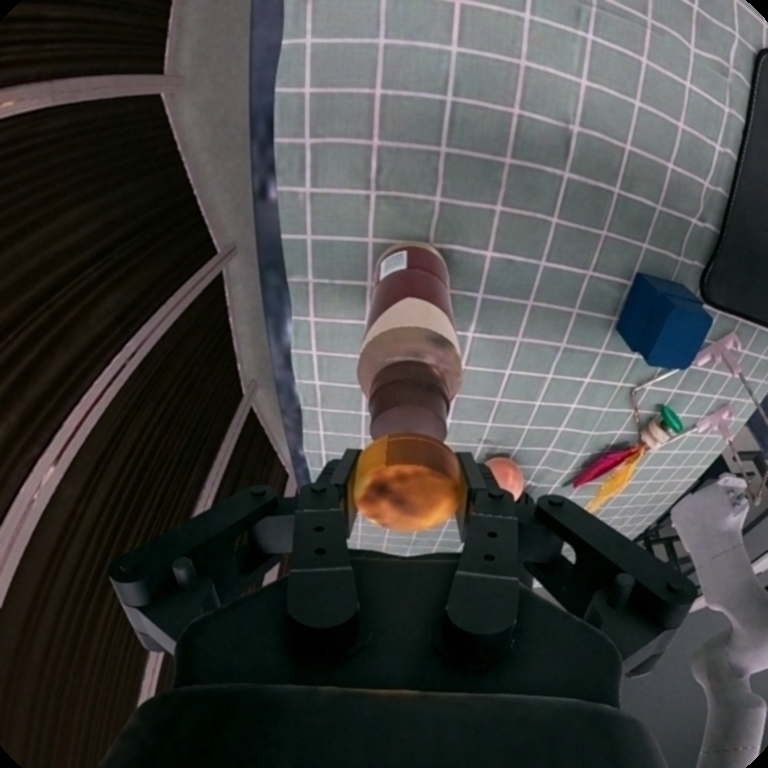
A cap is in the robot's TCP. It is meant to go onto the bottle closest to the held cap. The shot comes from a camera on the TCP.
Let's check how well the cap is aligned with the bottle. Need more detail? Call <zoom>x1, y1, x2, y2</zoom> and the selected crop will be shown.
<zoom>330, 380, 500, 550</zoom>
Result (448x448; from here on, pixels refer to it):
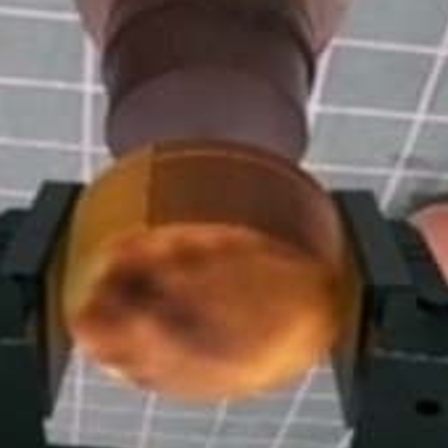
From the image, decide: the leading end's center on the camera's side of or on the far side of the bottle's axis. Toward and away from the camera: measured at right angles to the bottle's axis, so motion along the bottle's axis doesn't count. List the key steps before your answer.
Leading end at x=206, y=239, bottle at x=206, y=141
Gap along the axis ≈ 22.5 mm
Pushed straight on, it lands at x=207, y=127
Its miss has a component of 14.3 px towards the camera
Scale that way ≈ 3.97 px/mm
Offset = 14.3 / 3.97 = 3.6 mm
Answer: Camera's side
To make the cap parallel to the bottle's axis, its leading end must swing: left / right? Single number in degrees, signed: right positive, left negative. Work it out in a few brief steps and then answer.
Leading end at x=206, y=239
10 mm back along its center line: x=204, y=288
If it were straight, that would be at x=204, y=296
The difference has a component of 0.8 px left
At about 7.05 px/mm, that's 0.8 / 7.05 = 0.1 mm
Its rear end leans asin(0.1 / 10) = 1° that way, so its leading end points right
Answer: -1
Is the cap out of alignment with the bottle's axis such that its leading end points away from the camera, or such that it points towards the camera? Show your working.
If it were straight, the cap would be seen about 55° from end-on
It's seen about 45° from end-on
Its rear end leans 55 - 45 = 10° towards the camera, so its leading end points away from the camera
Answer: Away
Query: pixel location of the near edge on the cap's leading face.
x=208, y=136
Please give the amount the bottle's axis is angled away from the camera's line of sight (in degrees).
49°
